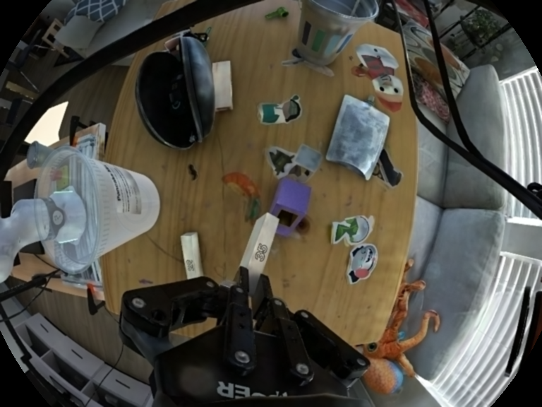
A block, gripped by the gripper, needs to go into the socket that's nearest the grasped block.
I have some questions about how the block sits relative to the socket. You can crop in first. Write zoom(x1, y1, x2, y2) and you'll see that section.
zoom(190, 170, 340, 320)
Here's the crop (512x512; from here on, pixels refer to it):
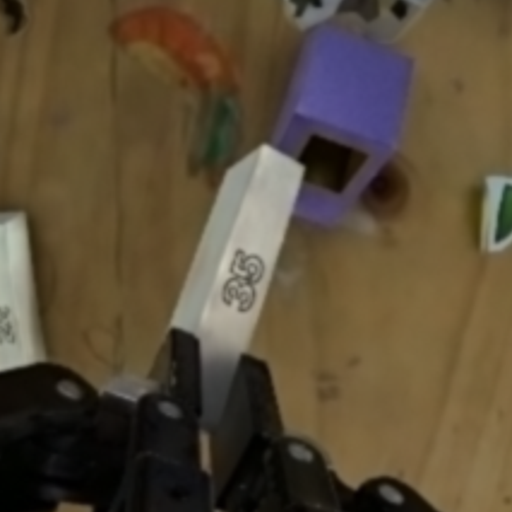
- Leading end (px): (265, 167)
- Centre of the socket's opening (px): (327, 165)
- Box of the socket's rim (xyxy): [288, 133, 370, 193]
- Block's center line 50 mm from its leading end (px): (208, 332)
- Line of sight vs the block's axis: 62°
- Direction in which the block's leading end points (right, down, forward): [0.28, -0.80, 0.53]
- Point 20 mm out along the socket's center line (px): (311, 224)
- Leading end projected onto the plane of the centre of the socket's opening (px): (275, 136)
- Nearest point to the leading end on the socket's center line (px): (318, 196)
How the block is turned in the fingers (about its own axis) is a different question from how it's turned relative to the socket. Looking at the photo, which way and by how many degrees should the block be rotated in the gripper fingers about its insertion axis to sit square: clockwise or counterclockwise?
counterclockwise, 8°
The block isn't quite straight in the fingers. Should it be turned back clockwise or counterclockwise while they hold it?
It should be turned back counterclockwise, 8 degrees.
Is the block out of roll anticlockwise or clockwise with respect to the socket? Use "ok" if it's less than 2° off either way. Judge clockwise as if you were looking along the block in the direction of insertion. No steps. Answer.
Clockwise
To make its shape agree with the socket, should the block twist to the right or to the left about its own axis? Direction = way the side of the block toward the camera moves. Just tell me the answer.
Left
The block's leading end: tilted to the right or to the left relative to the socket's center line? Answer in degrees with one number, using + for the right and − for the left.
1
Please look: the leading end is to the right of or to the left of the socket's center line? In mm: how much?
Left, 17.1 mm
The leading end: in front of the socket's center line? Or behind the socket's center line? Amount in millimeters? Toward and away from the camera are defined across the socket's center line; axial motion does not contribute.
In front, 7.5 mm
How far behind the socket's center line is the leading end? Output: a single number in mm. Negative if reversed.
-7.5
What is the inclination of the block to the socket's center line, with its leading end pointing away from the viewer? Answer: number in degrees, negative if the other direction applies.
-1
